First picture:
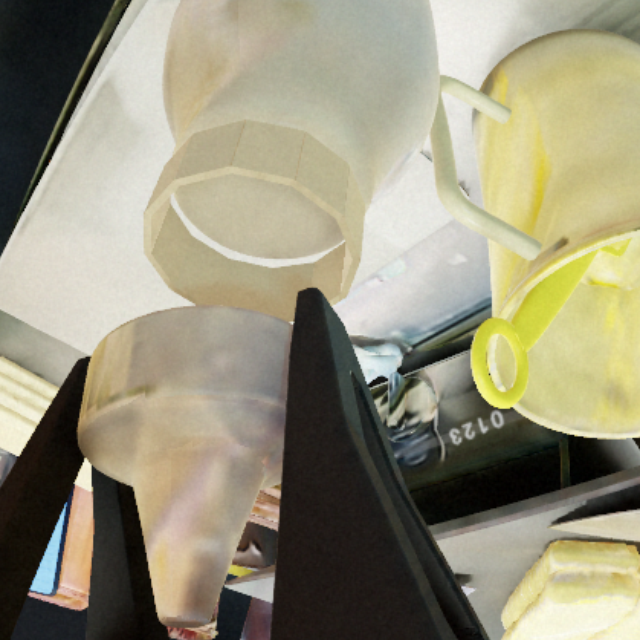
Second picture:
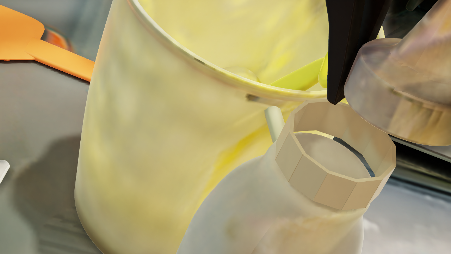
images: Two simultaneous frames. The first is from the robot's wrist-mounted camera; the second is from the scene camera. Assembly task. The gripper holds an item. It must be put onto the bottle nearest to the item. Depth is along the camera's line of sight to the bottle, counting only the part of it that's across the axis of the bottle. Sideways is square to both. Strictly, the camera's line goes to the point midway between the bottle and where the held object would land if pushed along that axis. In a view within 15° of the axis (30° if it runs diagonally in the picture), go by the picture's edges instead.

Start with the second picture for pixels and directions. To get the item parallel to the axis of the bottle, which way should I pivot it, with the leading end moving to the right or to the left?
Left

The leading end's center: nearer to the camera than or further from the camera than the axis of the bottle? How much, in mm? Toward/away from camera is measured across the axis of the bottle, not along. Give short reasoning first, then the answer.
The second picture: leading end at [406, 110], bottle at [343, 139]
The first picture: leading end at [207, 372], bottle at [248, 254]
Let g be the gap along the axis, d the offset away from the second picture's camera, and s the offset to the right in the second picture
s ≈ 13.6 mm
In the second picture it looks 18.2 mm out along the axis: 0.79 g + 0.61 d - 0.01 s = 18.2
In the first picture it looks -2.0 mm across the axis (right is positive): 0.7 d - 0.72 s = -2.0
Solving: g = 14.6 mm, d = 11.1 mm
Final answer: Further, 11.1 mm

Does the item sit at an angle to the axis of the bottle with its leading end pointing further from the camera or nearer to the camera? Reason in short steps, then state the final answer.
Leading end at [406, 110]
30 mm back along its center line: [435, 33]
If it were straight, that would be at [445, 43]
The difference has a component of 5.0 px further from the camera
At about 1.65 px/mm, that's 5.0 / 1.65 = 3.0 mm
Its back end leans asin(3.0 / 30) = 6° that way, so its leading end points nearer to the camera
Final answer: Nearer
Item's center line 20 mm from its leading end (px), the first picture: [203, 471]
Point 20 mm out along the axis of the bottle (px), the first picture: [225, 345]
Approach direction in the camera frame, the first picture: [0.19, -0.84, 0.51]
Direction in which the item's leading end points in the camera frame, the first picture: [0.01, -0.85, 0.52]
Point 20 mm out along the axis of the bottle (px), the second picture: [366, 96]
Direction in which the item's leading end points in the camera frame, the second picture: [-0.23, 0.81, 0.53]
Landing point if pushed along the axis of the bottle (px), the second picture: [388, 141]
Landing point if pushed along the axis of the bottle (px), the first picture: [223, 311]
